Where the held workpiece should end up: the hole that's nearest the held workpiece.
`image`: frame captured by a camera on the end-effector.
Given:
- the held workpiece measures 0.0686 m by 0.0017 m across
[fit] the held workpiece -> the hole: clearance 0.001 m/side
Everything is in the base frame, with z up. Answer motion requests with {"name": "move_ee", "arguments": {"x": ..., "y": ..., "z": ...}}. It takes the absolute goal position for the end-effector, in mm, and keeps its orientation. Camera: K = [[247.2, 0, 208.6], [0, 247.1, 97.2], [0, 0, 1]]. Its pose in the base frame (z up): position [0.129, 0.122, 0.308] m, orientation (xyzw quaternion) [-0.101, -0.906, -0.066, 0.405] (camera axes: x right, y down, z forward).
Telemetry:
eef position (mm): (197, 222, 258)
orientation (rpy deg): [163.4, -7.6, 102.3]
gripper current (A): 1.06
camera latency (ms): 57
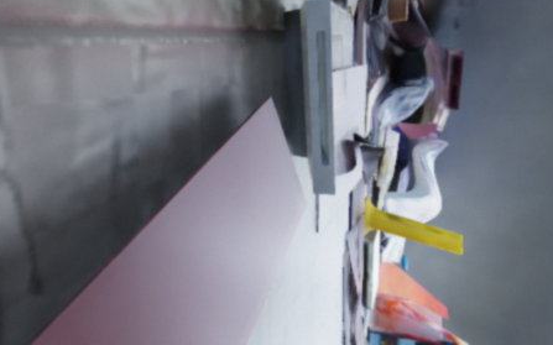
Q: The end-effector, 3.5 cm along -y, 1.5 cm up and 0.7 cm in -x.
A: {"name": "move_ee", "arguments": {"x": 190, "y": 187, "z": 273}}
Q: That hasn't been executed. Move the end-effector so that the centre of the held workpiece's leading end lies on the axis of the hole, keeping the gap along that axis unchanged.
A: {"name": "move_ee", "arguments": {"x": 190, "y": 197, "z": 274}}
